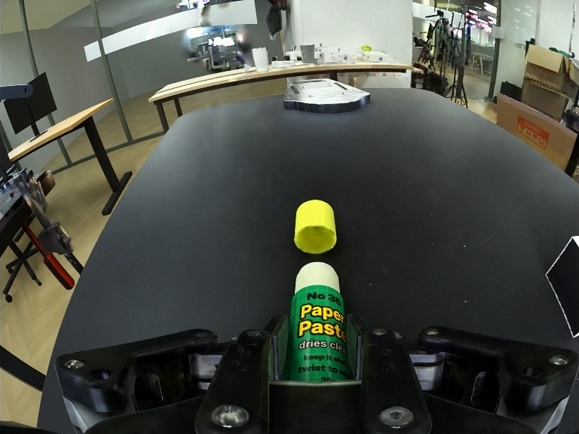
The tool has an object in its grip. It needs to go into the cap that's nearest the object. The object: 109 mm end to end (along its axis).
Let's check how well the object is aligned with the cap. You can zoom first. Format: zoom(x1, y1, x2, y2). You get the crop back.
zoom(150, 184, 400, 434)
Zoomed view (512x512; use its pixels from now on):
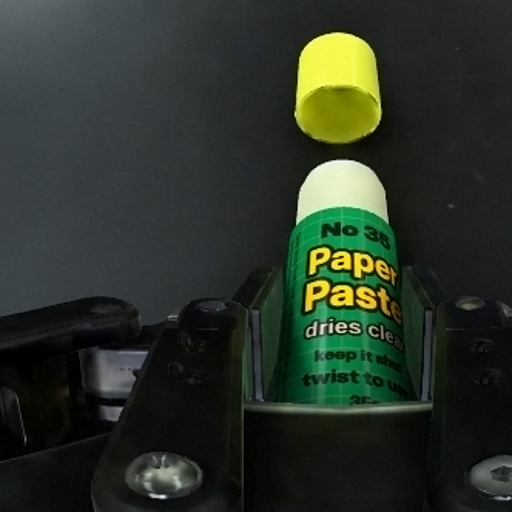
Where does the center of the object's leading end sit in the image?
(342, 189)
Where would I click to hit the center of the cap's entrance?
(338, 115)
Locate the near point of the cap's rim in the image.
(337, 86)
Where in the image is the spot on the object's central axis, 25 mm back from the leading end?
(342, 246)
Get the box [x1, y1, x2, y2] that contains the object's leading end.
[303, 158, 380, 217]
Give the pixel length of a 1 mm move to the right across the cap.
2.8
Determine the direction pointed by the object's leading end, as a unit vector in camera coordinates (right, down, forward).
[0.08, -0.46, 0.89]
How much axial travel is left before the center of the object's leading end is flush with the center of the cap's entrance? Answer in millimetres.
29.4 mm
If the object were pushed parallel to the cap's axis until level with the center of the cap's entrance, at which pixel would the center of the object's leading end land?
(341, 122)
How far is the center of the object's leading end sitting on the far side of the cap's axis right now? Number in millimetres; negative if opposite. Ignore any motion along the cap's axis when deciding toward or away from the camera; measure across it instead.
3.6
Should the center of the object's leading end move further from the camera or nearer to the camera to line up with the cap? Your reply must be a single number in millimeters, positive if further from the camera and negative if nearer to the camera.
-3.6
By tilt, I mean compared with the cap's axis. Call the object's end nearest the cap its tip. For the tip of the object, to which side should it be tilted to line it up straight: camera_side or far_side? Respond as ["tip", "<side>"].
["tip", "camera_side"]
